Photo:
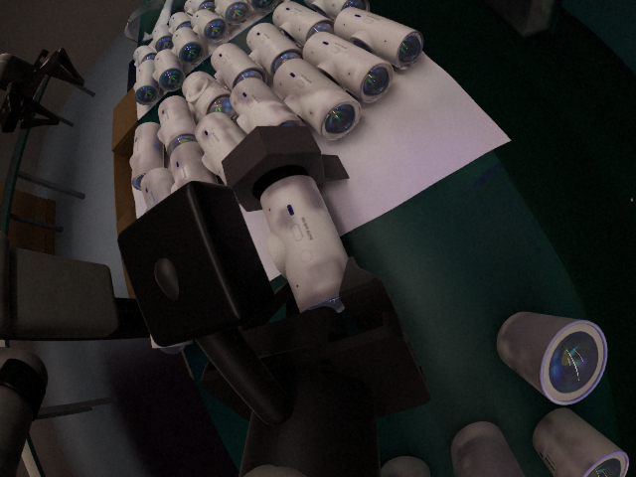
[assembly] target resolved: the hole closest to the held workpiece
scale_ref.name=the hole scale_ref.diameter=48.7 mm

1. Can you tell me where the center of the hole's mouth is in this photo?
(280, 184)

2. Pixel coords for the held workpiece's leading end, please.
(287, 191)

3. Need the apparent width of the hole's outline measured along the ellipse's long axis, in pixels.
60 px

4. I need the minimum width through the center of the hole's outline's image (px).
31 px

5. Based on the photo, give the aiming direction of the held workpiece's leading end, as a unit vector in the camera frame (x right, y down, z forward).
[-0.36, -0.88, 0.30]

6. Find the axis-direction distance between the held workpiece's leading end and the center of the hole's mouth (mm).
5.8 mm

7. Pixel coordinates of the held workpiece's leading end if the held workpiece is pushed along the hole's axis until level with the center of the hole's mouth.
(285, 186)

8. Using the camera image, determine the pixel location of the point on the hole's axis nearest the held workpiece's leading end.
(282, 190)

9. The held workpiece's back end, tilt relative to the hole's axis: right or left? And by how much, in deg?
left, 1°

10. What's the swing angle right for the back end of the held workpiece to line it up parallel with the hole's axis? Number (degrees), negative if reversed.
1

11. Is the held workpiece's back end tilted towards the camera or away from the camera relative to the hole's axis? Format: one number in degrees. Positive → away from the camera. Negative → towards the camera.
1

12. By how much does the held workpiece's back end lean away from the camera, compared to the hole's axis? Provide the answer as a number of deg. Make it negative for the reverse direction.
1

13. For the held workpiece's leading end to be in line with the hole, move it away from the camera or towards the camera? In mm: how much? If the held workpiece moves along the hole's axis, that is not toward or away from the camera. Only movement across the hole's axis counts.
towards, 5.7 mm

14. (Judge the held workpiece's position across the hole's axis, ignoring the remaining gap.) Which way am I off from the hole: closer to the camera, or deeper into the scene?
Deeper into the scene.

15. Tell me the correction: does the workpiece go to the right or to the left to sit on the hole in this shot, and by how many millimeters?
To the left, 3.0 millimeters

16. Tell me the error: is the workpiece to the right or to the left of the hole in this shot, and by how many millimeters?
To the right, 3.0 millimeters
